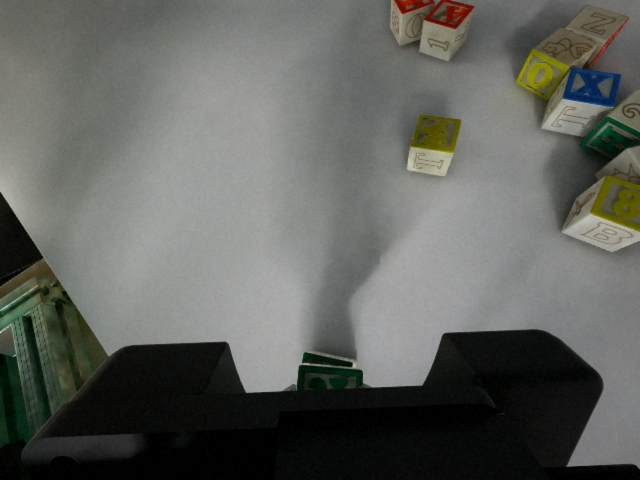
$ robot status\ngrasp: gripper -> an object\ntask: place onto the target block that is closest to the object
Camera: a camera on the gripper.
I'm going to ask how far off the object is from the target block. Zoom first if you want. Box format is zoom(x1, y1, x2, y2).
zoom(220, 300, 400, 480)
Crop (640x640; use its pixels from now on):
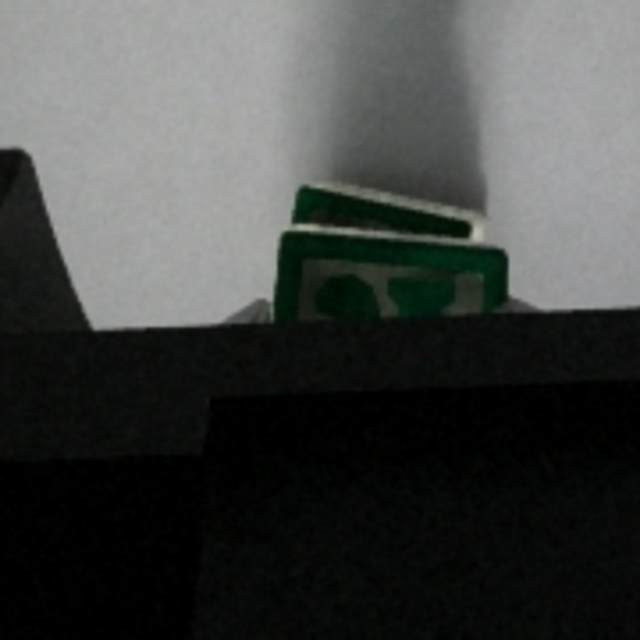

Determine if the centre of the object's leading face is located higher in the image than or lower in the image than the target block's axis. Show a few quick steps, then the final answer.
Leading end at (380, 338), target block at (366, 301)
Gap along the axis ≈ 5.2 mm
Pushed straight on, it lands at (385, 333)
Its miss has a component of 32.0 px down in the image
Scale that way ≈ 7.09 px/mm
Offset = 32.0 / 7.09 = 4.5 mm
Answer: Lower

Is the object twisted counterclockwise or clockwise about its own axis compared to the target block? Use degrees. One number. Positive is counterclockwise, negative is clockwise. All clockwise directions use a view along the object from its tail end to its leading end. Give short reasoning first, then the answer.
Across its leading end, its midline runs from (281, 329) to (479, 347)
Matched to the target block, that would run from (283, 317) to (478, 360)
So it's rolled about 6° counterclockwise
Answer: +6

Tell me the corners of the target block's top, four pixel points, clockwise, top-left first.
(296, 182), (474, 221), (444, 432), (257, 382)

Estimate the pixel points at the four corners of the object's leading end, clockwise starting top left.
(291, 223), (483, 240), (475, 462), (270, 442)

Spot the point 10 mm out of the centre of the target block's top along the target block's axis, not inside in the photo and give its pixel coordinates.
(354, 308)

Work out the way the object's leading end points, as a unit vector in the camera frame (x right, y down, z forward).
[0.00, 0.37, 0.93]

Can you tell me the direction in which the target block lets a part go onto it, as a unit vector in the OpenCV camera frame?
[0.19, 0.35, 0.92]
